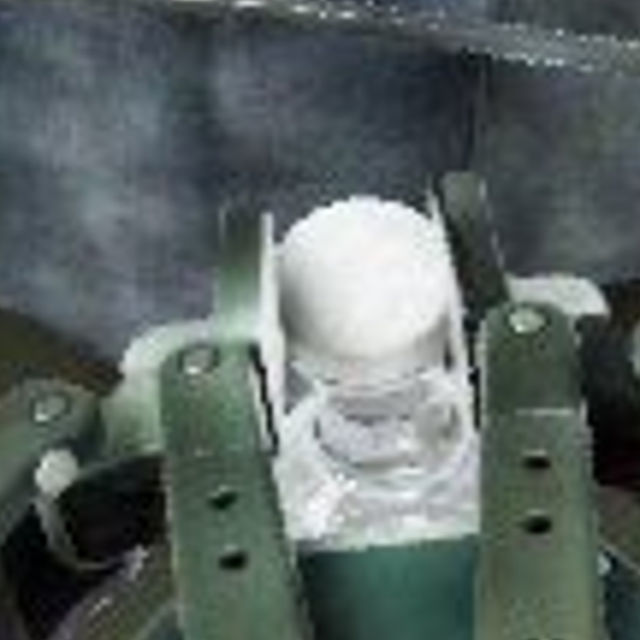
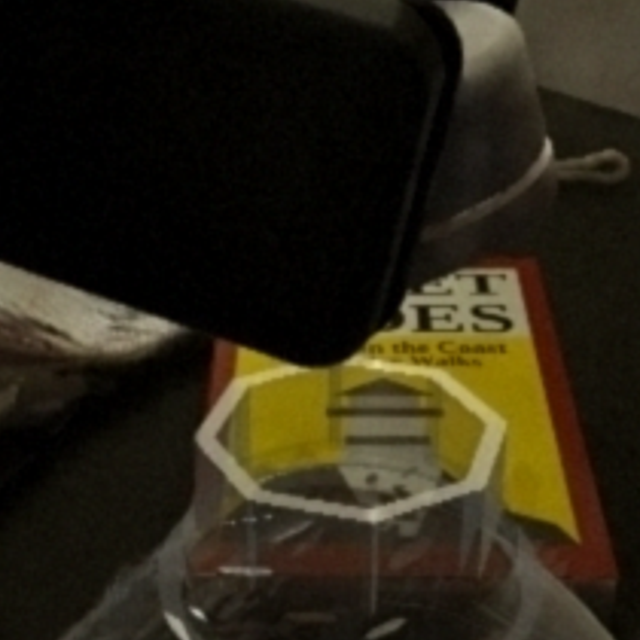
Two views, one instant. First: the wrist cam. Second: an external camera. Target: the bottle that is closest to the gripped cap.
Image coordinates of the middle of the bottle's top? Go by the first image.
(379, 379)

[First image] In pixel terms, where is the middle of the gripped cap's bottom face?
(367, 312)

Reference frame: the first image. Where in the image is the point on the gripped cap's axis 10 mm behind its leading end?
(362, 281)

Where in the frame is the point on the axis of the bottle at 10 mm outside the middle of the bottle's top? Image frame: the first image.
(373, 339)

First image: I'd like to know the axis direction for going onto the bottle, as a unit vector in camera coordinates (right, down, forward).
[0.11, 0.65, 0.75]

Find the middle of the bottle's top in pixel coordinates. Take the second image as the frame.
(352, 430)

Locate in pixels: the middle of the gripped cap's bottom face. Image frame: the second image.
(354, 224)

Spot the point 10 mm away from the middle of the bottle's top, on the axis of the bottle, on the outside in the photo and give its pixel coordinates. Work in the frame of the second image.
(354, 309)

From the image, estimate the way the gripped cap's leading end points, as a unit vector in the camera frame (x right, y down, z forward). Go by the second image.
[0.24, 0.90, 0.35]

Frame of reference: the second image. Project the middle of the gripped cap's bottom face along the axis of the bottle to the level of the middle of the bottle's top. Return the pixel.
(350, 428)

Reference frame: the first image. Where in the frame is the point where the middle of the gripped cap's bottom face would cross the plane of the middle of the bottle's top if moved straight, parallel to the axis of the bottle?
(377, 380)

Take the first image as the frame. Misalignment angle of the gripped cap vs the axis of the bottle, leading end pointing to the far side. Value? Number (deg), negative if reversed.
15

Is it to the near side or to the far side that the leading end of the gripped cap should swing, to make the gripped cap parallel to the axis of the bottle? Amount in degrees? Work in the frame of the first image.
near side, 15 degrees
